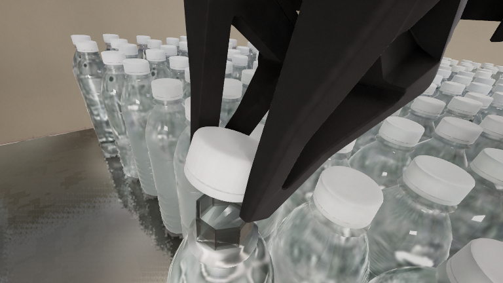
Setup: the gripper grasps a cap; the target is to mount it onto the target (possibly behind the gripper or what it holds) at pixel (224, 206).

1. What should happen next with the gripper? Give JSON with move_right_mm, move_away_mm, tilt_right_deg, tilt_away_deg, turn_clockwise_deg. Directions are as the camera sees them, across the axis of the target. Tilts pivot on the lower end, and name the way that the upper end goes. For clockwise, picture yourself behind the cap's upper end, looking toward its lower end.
{"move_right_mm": 0.7, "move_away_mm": -1.7, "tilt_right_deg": -16, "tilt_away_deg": -12, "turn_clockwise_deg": 0}
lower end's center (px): (223, 177)
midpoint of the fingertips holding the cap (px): (225, 193)
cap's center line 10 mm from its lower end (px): (232, 152)
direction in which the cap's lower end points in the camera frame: [-0.34, 0.89, 0.30]
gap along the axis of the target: 13.9 mm
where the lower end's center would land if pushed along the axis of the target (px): (223, 203)
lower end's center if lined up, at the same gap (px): (225, 180)
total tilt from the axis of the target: 19.6 degrees
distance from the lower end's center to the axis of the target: 1.8 mm
